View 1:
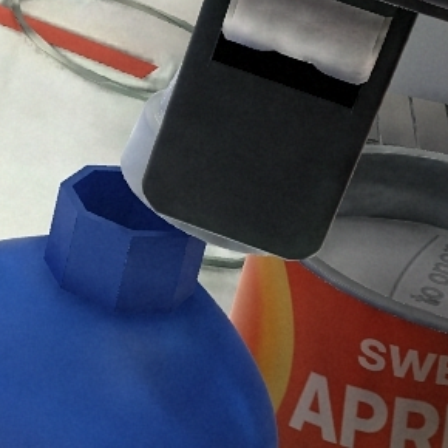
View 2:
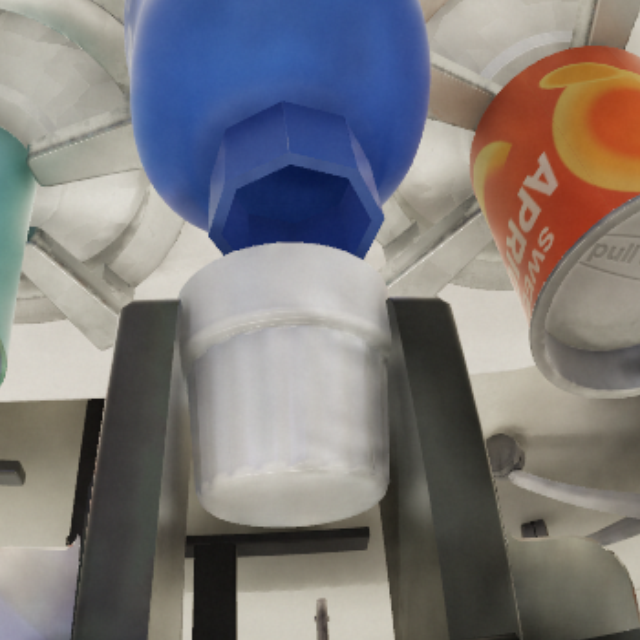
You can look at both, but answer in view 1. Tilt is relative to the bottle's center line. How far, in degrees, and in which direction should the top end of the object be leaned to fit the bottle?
10° to the left

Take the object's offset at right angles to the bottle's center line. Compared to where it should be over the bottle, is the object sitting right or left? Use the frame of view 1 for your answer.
right

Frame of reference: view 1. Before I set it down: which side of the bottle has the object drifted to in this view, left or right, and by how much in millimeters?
Right, 8.8 millimeters

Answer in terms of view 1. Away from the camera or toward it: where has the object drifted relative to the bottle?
Toward it
